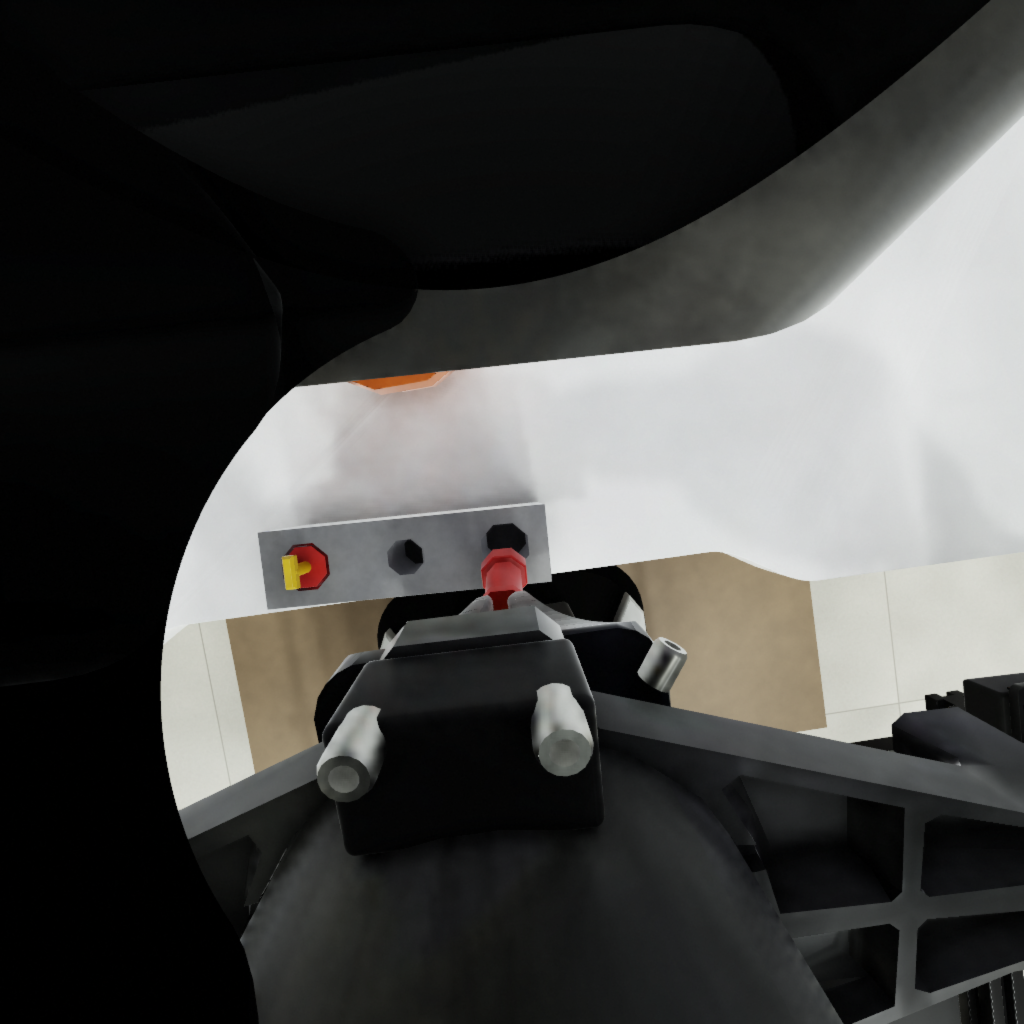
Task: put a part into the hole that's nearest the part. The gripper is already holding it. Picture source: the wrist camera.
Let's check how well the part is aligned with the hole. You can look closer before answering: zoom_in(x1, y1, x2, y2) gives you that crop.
zoom_in(430, 500, 580, 650)
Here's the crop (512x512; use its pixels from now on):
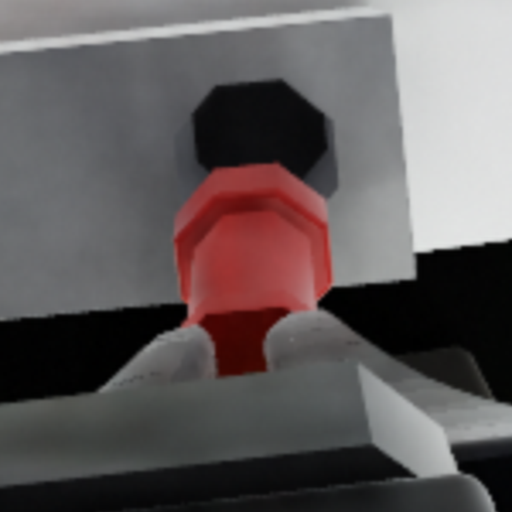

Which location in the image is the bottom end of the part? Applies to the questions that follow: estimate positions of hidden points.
(253, 231)

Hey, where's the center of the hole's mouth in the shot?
(256, 161)

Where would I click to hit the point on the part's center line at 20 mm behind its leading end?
(254, 303)

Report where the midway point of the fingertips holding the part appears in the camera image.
(254, 412)

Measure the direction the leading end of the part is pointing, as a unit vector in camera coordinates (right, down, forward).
[-0.02, -0.28, 0.96]

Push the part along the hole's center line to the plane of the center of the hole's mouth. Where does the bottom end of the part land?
(254, 220)

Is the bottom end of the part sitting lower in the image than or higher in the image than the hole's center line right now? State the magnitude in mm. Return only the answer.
8.0 mm lower

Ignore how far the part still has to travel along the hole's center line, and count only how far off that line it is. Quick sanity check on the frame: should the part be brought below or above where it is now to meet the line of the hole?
Above

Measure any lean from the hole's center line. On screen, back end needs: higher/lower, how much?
Higher, 13°

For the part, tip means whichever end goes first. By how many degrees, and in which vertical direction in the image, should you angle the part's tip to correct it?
13° down

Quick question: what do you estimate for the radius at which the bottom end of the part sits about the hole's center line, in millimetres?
8.0
